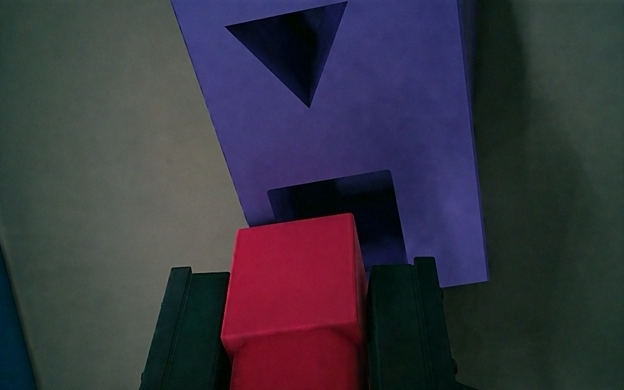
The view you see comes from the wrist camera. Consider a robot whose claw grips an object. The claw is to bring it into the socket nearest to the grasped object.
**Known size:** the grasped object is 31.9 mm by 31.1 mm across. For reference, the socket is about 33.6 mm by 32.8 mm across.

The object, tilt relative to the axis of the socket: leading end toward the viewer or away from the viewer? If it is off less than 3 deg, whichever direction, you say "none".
none
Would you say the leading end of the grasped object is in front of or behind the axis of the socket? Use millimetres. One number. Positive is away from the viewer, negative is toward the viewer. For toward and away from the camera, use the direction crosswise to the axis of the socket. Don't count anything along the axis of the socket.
8.6
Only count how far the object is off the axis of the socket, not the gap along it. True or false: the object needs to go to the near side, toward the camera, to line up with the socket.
True
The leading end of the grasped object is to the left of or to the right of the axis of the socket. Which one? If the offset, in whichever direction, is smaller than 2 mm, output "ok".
Left
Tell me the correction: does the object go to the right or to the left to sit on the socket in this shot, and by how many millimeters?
To the right, 9.2 millimeters
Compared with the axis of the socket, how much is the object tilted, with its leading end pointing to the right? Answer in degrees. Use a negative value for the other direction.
0
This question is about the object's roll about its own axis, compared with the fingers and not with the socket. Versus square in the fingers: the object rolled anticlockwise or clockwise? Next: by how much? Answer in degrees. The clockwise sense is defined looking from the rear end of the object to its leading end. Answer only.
7 deg anticlockwise
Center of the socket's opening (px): [340, 229]
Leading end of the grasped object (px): [306, 265]
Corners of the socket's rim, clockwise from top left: [266, 190], [390, 168], [408, 265], [295, 282]
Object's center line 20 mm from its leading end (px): [304, 318]
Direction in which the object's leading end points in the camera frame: [0.02, -0.58, 0.81]
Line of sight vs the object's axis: 41 deg
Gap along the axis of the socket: 5.4 mm
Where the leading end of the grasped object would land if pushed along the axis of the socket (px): [306, 253]
